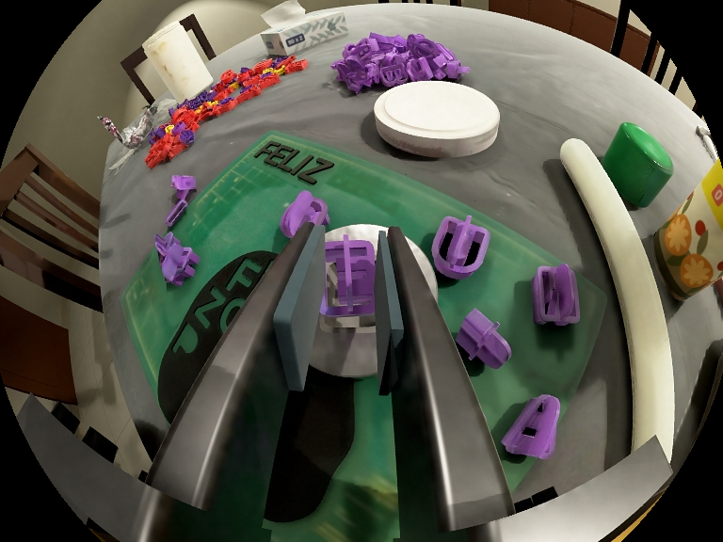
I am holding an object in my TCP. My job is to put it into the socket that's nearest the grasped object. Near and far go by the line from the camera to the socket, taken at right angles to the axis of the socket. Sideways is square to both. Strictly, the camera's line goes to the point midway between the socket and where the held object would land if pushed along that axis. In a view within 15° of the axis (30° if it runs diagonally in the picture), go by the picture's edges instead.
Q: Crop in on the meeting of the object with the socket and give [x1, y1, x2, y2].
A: [260, 230, 390, 360]
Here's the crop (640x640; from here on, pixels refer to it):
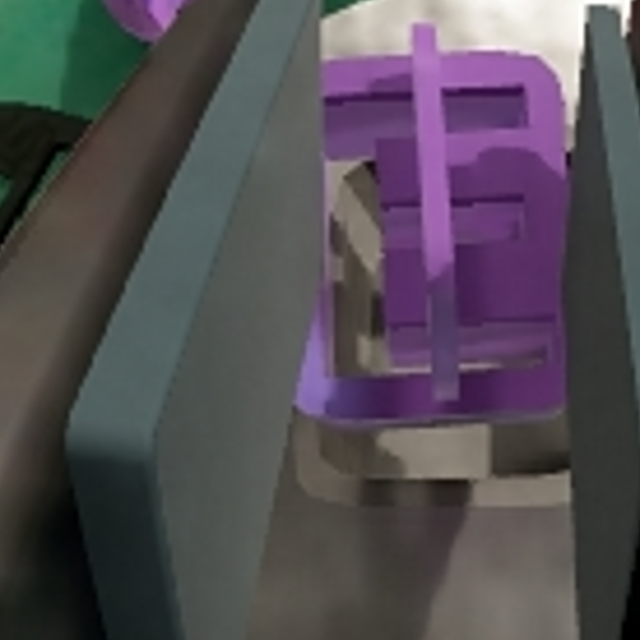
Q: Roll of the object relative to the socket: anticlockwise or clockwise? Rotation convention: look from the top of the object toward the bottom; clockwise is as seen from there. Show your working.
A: Across its bottom, its midline runs from [316, 285] to [550, 271]
Matched to the socket, that would run from [316, 273] to [551, 283]
So it's rolled about 6° anticlockwise
=> Anticlockwise
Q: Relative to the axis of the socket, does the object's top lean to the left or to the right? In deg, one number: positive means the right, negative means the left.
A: 10
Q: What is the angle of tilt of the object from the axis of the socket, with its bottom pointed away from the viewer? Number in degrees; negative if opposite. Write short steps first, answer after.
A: Bottom at [433, 278]
20 mm back along its center line: [432, 175]
If it were straight, that would be at [361, 162]
The difference has a component of 43.5 px toward the viewer
At about 13.39 px/mm, that's 43.5 / 13.39 = 3.2 mm
Its top leans asin(3.2 / 20) = 9° that way, so its bottom points away from the viewer
=> 9
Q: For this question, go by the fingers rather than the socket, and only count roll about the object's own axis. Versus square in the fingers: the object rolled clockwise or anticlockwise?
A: Anticlockwise
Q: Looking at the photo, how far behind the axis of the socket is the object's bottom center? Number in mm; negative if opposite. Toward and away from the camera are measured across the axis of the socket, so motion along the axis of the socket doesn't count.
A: -0.5
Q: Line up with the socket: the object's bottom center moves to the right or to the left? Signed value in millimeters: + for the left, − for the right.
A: -0.6
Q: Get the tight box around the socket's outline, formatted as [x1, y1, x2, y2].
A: [310, 142, 599, 478]
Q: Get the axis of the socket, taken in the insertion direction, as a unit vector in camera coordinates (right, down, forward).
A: [0.19, 0.43, 0.88]
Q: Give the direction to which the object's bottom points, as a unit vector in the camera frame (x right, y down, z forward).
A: [-0.05, 0.39, 0.92]
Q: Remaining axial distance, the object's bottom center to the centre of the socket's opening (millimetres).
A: 8.0 mm
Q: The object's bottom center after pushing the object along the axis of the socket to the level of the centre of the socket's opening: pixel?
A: [455, 314]
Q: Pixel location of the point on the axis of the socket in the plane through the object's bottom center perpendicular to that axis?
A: [437, 270]
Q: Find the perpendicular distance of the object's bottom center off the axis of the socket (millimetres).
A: 0.7 mm
